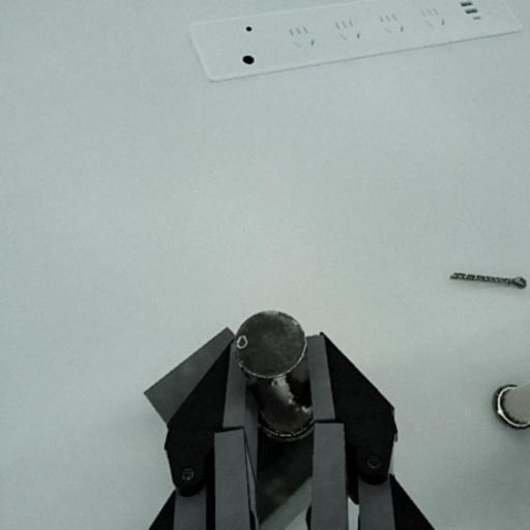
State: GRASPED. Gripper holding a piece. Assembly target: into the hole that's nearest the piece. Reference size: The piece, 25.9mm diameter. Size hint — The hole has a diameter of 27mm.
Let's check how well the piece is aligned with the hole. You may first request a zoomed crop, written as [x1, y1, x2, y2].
[190, 270, 430, 510]
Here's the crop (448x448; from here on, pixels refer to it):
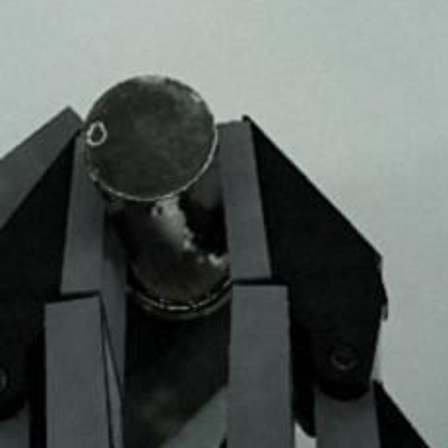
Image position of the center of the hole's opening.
(117, 306)
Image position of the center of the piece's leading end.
(181, 256)
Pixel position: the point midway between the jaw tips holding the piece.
(170, 187)
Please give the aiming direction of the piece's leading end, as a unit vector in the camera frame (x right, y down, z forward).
[0.11, 0.51, 0.85]
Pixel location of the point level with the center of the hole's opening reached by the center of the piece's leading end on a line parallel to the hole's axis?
(183, 264)
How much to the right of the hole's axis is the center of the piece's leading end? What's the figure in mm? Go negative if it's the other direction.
16
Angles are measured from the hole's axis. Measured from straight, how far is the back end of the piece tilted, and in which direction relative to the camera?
4°, toward the camera
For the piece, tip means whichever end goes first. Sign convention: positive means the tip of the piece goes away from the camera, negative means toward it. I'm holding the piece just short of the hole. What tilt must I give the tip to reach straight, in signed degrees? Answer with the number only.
-4
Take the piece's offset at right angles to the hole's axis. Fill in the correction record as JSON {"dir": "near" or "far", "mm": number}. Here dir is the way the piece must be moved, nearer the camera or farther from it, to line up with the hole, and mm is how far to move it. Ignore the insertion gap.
{"dir": "near", "mm": 3}
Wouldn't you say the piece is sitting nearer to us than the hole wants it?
No
